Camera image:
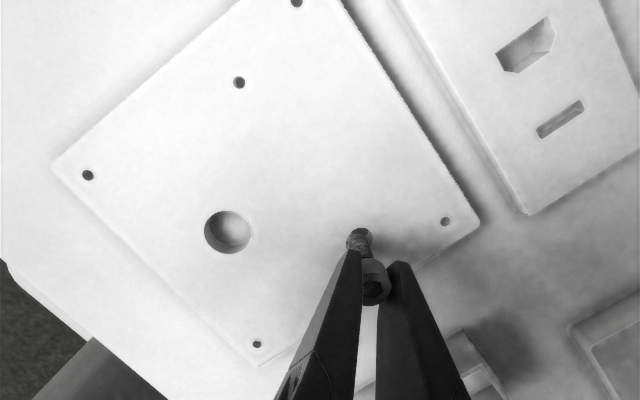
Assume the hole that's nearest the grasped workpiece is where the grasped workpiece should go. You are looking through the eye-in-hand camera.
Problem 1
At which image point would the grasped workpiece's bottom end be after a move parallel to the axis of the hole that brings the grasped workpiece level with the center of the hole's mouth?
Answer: [355, 240]
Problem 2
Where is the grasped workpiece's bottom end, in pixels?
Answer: [356, 242]
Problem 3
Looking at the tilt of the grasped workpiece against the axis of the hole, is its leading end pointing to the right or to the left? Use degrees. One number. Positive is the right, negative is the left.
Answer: 0
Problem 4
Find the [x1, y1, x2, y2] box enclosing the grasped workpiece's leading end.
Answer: [345, 232, 367, 251]
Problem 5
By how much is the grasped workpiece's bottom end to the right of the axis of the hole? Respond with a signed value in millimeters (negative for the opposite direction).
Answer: -2.0
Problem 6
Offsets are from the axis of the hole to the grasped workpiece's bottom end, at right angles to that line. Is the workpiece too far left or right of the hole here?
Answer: left
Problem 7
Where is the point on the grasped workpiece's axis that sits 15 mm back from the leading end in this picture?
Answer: [363, 265]
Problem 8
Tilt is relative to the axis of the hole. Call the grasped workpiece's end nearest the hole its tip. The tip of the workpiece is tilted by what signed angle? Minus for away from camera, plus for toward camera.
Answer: +5°
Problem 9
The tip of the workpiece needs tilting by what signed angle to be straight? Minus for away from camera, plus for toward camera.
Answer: -5°
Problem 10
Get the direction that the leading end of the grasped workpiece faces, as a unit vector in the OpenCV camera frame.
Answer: [-0.07, -0.40, 0.91]
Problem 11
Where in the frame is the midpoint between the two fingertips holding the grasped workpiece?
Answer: [367, 260]
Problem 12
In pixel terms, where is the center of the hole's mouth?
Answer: [360, 238]
